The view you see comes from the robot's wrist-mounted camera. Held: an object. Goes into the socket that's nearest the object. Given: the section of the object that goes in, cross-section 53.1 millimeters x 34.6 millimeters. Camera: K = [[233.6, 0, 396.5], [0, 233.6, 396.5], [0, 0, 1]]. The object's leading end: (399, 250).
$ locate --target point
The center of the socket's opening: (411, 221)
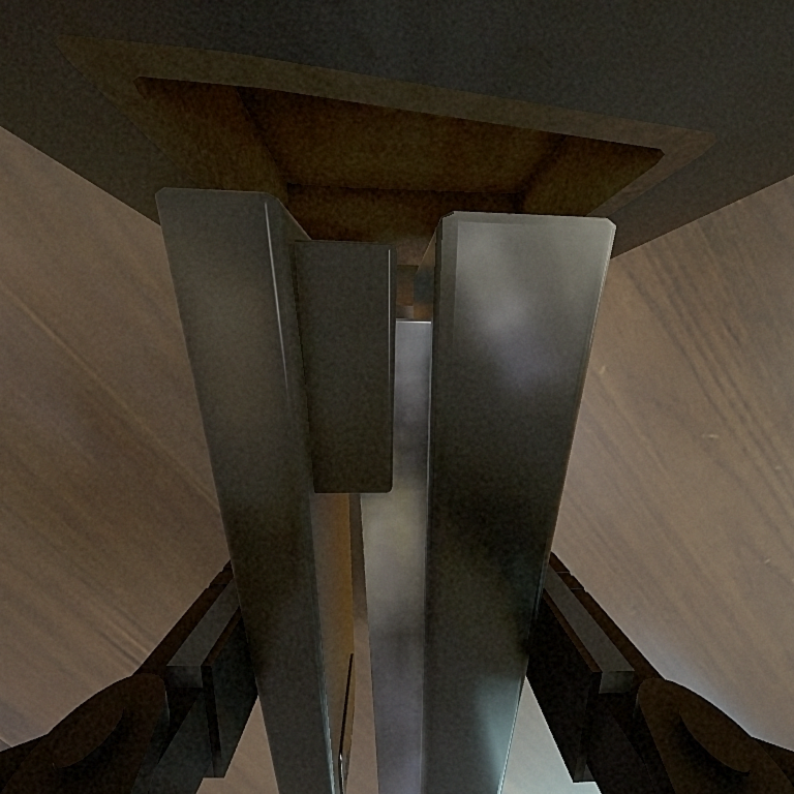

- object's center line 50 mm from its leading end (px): (393, 493)
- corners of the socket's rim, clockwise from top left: (122, 74), (702, 130), (509, 271), (289, 260)
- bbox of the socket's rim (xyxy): [122, 74, 702, 271]
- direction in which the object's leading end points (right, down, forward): [0.02, -0.97, -0.26]
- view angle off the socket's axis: 61°
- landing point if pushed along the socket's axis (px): (399, 222)
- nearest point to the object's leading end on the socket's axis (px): (411, 250)
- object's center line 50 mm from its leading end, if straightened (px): (393, 512)

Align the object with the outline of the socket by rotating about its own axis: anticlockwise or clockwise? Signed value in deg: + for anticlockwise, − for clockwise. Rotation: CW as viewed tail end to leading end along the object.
-1

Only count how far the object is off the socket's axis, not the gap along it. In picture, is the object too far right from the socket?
No

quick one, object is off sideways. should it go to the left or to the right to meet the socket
to the right

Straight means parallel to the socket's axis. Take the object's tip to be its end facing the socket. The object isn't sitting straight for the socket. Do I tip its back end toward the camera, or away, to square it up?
Toward

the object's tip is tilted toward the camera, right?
yes
